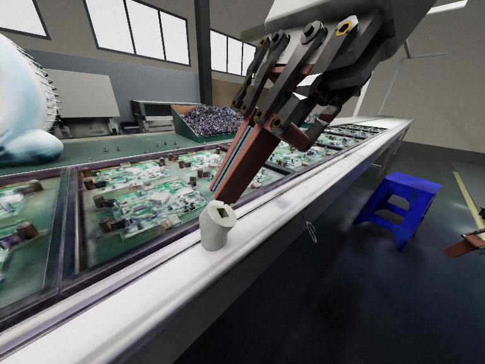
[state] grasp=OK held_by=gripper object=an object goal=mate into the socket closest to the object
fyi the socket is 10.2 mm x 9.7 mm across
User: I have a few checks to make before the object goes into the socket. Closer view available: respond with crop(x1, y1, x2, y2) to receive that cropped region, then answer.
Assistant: crop(180, 160, 280, 260)
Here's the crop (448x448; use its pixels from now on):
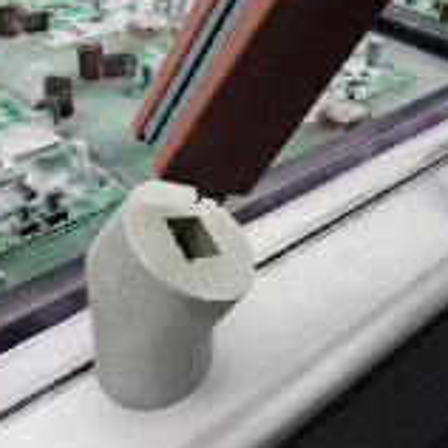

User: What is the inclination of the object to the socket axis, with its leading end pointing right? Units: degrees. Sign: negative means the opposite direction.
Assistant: 9

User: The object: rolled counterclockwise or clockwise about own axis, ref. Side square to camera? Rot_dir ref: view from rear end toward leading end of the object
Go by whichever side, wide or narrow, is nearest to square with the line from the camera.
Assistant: counterclockwise

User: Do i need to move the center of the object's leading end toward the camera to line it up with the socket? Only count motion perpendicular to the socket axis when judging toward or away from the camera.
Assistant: yes

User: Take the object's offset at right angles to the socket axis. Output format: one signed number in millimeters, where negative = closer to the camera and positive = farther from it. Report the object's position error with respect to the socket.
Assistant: 4.3

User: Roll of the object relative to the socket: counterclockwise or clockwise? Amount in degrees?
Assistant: Unclear from this view: probably between 31° clockwise and 2° counterclockwise. I'd look again from closer, or from another side.

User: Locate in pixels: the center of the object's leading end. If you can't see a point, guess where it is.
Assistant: (203, 195)

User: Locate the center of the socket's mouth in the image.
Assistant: (193, 236)

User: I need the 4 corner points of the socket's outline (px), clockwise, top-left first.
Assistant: (163, 218), (198, 215), (222, 255), (187, 260)

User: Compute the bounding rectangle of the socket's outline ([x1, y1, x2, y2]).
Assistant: [163, 215, 222, 260]

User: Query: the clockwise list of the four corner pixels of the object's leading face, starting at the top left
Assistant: (188, 183), (211, 188), (218, 208), (195, 203)

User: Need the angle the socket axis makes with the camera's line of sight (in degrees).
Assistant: 53°

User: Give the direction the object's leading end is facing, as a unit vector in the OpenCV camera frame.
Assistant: [-0.47, 0.82, 0.34]

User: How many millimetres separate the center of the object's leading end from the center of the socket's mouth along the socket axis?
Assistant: 6.2 mm

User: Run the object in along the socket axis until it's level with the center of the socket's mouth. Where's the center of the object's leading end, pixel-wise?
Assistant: (187, 215)

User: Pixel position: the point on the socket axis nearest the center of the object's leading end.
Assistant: (209, 216)

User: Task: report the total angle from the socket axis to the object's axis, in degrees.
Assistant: 10°
